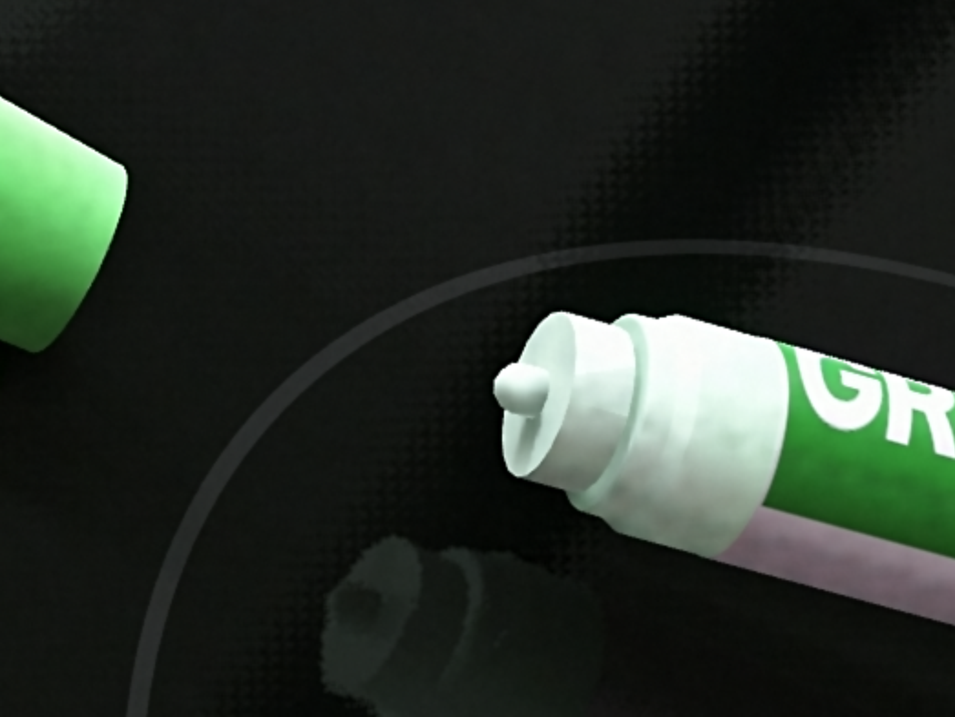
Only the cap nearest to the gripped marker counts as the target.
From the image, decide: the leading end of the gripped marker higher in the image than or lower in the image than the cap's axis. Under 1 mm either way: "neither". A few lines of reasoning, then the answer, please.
Leading end at [496, 382], cap at [77, 259]
Gap along the axis ≈ 34.6 mm
Pushed straight in, it lands at [106, 194]
Its miss has a component of 71.4 px up in the image
Scale that way ≈ 13.05 px/mm
Offset = 71.4 / 13.05 = 5.5 mm
So: Higher
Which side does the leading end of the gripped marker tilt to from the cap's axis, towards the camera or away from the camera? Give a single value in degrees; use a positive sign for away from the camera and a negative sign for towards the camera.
-4
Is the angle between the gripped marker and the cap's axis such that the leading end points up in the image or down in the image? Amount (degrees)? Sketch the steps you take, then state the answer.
Leading end at [496, 382]
30 mm back along its center line: [836, 476]
If it were straight, that would be at [823, 539]
The difference has a component of 63.2 px up in the image
At about 12.59 px/mm, that's 63.2 / 12.59 = 5.0 mm
Its rear end leans asin(5.0 / 30) = 10° that way, so its leading end points down in the image
So: Down, 10°
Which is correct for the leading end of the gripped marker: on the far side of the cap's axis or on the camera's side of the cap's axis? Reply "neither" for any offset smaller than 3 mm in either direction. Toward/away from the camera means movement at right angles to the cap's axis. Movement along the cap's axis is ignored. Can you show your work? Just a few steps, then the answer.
Leading end at [496, 382], cap at [77, 259]
Gap along the axis ≈ 34.6 mm
Pushed straight in, it lands at [106, 194]
Its miss has a component of 2.5 px away from the camera
Scale that way ≈ 2.97 px/mm
Offset = 2.5 / 2.97 = 0.8 mm
So: neither
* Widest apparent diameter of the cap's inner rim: 187 px
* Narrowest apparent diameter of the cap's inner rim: 43 px
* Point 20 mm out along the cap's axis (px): [305, 368]
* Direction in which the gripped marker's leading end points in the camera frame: [-0.89, -0.26, -0.37]
